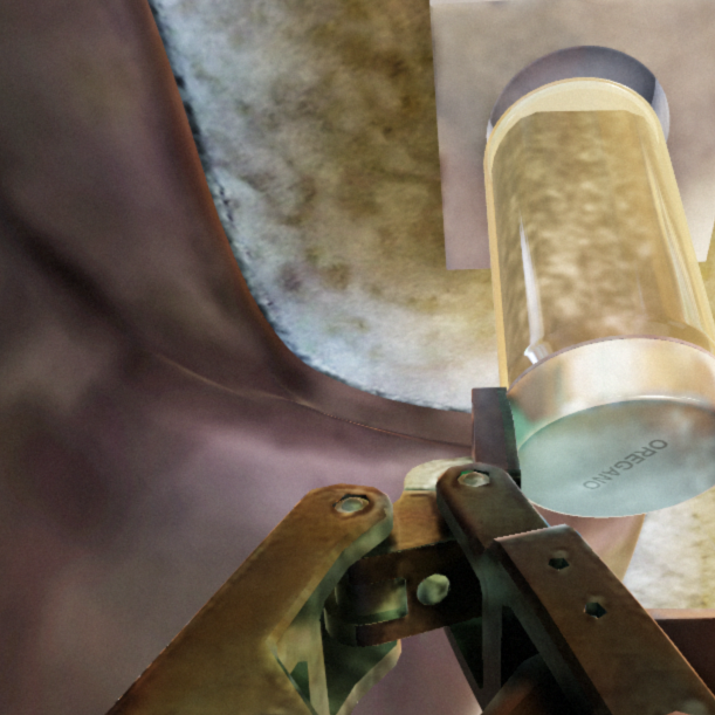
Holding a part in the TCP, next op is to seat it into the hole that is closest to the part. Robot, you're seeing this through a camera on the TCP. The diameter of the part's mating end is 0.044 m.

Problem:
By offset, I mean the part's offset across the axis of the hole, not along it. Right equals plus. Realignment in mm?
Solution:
2.0 mm
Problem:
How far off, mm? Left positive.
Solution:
2.0 mm
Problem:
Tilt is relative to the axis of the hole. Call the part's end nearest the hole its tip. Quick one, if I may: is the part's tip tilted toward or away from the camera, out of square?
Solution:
Toward
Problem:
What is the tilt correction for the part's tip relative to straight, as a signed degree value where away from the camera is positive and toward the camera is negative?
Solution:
+8.7°
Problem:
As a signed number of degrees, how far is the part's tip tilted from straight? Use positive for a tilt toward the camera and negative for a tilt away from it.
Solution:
+8.7°
